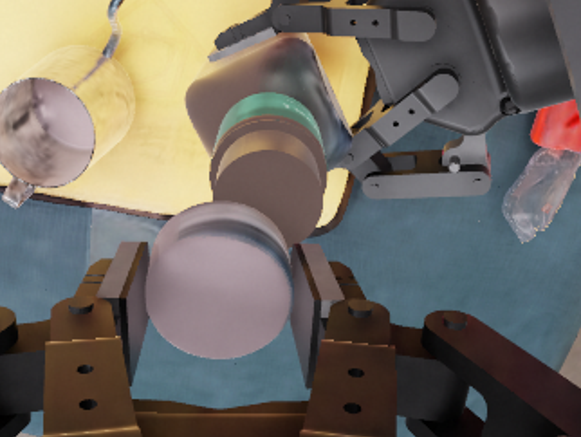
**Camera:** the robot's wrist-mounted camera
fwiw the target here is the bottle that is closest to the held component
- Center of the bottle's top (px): (267,203)
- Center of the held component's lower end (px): (219,263)
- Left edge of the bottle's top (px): (212,196)
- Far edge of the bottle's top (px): (260,252)
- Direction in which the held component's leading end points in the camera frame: [0.05, -0.40, 0.91]
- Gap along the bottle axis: 7.8 mm
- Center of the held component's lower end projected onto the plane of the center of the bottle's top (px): (222,250)
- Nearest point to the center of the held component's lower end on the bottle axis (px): (267,215)
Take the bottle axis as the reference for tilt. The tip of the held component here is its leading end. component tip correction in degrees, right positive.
5
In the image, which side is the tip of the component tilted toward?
Left
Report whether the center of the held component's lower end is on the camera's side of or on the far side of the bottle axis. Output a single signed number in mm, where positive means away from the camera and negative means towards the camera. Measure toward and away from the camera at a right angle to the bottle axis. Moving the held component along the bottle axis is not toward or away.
17.1
